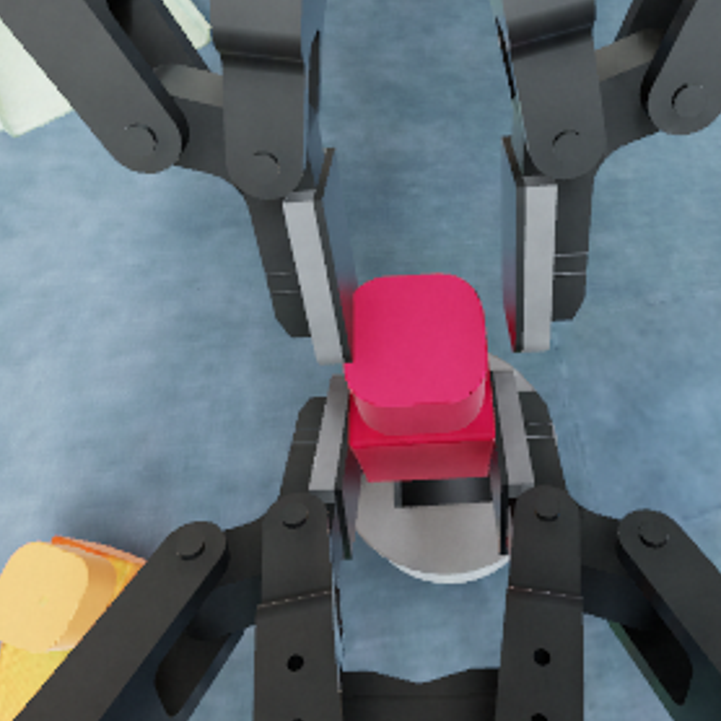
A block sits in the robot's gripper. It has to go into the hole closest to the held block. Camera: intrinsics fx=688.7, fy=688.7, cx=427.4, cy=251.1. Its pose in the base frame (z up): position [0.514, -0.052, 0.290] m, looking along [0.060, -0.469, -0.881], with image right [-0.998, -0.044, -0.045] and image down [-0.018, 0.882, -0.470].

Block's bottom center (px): (425,419)
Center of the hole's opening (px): (444,450)
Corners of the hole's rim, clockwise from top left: (391,402), (491,395), (501,501), (394,508)
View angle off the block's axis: 16 degrees
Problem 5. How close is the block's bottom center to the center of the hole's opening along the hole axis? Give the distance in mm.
Unclear when looking along the axis: about 28 to 53 mm. A side view would settle it.
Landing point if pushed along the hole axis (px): (432,457)
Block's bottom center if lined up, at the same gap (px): (440,411)
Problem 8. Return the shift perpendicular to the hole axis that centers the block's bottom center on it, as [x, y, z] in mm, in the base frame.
[-3.9, -2.4, 0.0]
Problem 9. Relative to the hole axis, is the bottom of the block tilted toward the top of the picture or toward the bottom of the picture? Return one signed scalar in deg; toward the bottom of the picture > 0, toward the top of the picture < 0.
2
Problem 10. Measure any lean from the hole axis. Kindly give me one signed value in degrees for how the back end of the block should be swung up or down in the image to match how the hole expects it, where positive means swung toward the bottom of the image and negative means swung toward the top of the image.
+2°
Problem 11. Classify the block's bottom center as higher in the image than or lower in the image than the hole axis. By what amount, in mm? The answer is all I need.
2.3 mm lower
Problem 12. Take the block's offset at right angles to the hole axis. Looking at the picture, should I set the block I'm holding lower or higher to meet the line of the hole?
higher
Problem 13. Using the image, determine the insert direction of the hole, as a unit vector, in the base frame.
[0.00, 0.00, -1.00]
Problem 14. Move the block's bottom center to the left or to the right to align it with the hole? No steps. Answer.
Right
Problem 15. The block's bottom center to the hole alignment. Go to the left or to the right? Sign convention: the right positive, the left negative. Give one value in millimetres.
4.0
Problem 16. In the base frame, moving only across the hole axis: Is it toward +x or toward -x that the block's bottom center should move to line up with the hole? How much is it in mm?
3.9 mm -x
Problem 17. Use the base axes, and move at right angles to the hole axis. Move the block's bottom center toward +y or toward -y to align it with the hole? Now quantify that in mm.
2.4 mm -y
